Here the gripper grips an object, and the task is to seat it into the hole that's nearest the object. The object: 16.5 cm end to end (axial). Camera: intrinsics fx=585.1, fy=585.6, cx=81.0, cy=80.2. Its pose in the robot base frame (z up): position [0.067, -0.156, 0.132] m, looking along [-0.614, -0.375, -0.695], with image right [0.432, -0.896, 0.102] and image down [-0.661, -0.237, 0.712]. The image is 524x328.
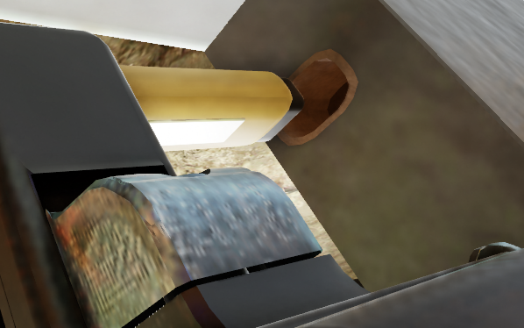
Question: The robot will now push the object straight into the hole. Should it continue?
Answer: No. Move the object 1.7 mm toward the top of the picture and 4.6 mm nearer to the camera. Then guide it straight in.
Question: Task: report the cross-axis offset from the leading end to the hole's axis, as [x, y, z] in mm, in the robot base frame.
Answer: [4.7, -0.5, 1.5]
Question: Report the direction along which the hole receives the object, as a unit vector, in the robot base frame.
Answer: [0.00, -0.95, -0.30]
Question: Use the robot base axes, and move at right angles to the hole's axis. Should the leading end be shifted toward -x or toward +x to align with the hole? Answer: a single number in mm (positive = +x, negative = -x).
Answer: 4.7
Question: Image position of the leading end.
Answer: [280, 109]
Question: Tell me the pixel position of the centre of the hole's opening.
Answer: [309, 99]
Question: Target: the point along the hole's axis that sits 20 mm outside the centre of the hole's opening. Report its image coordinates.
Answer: [232, 100]
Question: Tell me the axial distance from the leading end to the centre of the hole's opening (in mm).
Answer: 2.1 mm
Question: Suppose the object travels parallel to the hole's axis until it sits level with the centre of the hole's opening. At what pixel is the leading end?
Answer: [287, 109]
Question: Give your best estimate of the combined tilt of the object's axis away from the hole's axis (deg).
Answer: 1°
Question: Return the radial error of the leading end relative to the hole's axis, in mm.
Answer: 4.9 mm
